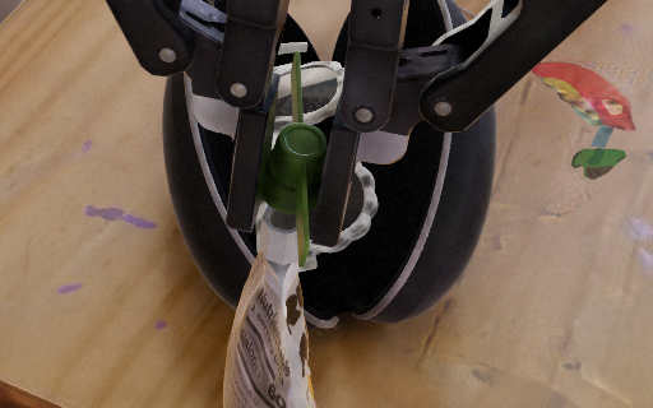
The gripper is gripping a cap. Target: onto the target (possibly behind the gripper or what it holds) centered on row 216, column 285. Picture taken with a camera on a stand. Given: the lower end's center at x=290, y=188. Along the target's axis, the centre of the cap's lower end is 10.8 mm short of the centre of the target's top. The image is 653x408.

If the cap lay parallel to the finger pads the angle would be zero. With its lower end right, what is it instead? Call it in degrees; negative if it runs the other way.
-4.8
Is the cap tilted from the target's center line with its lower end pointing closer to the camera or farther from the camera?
farther
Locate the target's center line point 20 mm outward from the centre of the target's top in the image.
x=291, y=163
